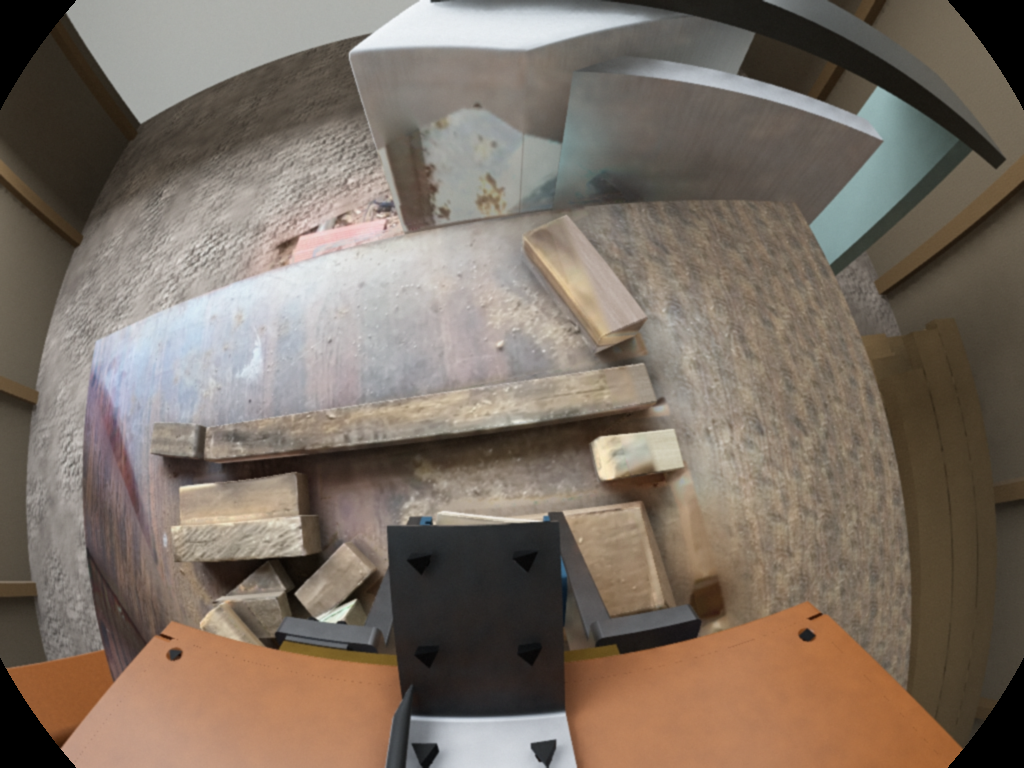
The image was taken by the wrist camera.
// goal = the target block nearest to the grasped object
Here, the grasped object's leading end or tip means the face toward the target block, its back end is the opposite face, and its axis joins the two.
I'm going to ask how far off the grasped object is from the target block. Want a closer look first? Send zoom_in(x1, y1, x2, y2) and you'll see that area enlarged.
zoom_in(220, 230, 740, 750)
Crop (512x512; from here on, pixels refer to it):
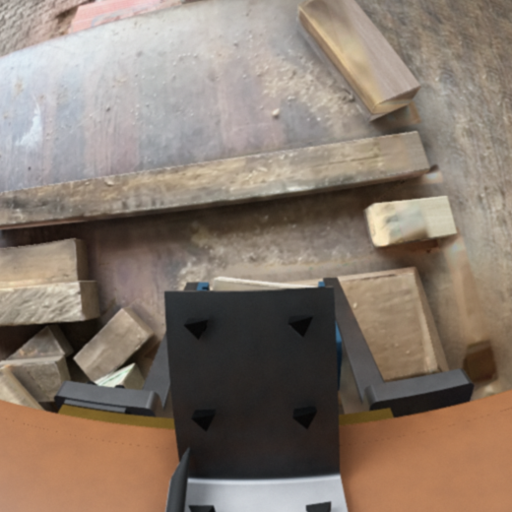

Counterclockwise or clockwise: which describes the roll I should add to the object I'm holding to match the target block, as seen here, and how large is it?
Counterclockwise, 11°.

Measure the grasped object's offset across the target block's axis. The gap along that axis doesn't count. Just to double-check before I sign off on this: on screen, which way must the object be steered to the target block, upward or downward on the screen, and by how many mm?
Downward, 18.5 mm

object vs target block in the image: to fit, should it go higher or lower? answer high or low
low

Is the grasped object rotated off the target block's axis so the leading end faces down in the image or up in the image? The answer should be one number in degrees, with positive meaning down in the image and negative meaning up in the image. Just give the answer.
-1

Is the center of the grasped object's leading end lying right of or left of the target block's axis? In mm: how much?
Left, 22.3 mm

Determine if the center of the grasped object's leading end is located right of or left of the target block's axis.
Left

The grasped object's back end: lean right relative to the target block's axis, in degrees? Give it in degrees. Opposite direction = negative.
0
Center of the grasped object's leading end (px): [265, 309]
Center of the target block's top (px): [314, 343]
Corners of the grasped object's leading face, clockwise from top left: [218, 276], [318, 286], [313, 340], [213, 330]
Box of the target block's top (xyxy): [185, 272, 439, 405]
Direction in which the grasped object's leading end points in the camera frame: [-0.03, 0.28, 0.96]

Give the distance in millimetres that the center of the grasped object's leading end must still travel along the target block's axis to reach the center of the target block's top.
Unclear from nearly end-on: probably 11 to 32 mm. A side view would settle it.
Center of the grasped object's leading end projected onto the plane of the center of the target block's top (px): [267, 305]
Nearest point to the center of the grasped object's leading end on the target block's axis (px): [317, 349]
